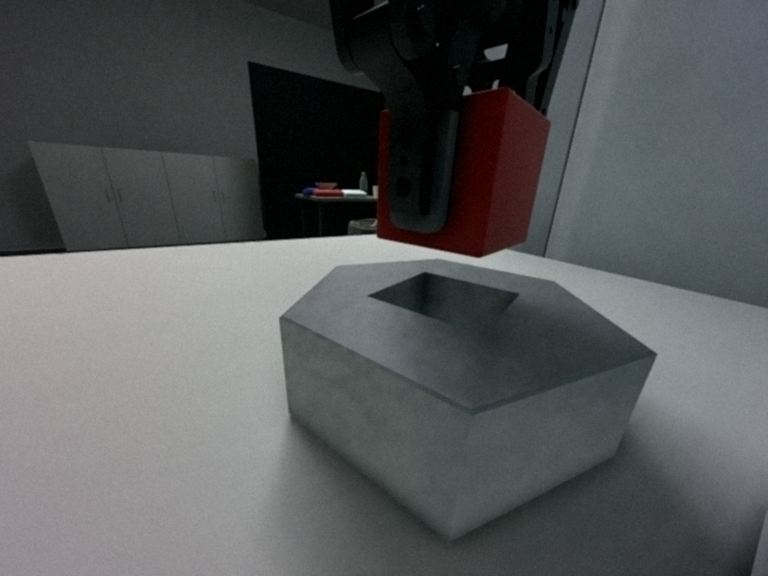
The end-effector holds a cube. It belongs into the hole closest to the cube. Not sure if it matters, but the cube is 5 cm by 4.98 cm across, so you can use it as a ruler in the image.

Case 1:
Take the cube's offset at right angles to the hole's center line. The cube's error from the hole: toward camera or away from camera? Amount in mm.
Away from camera, 6 mm.

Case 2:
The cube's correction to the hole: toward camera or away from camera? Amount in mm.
Toward camera, 6 mm.

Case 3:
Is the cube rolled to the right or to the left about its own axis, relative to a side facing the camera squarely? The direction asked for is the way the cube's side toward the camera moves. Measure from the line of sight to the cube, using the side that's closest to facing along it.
Left

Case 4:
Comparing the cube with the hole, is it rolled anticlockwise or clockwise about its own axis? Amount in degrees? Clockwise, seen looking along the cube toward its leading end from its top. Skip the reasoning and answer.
5° clockwise
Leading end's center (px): (452, 240)
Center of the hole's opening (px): (446, 294)
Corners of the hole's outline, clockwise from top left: (366, 296), (424, 271), (520, 293), (483, 334)
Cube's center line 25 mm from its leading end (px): (459, 182)
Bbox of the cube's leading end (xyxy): [375, 229, 526, 259]
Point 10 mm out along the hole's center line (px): (448, 274)
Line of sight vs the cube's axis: 81°
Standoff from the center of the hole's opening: 24 mm
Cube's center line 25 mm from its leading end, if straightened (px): (459, 182)
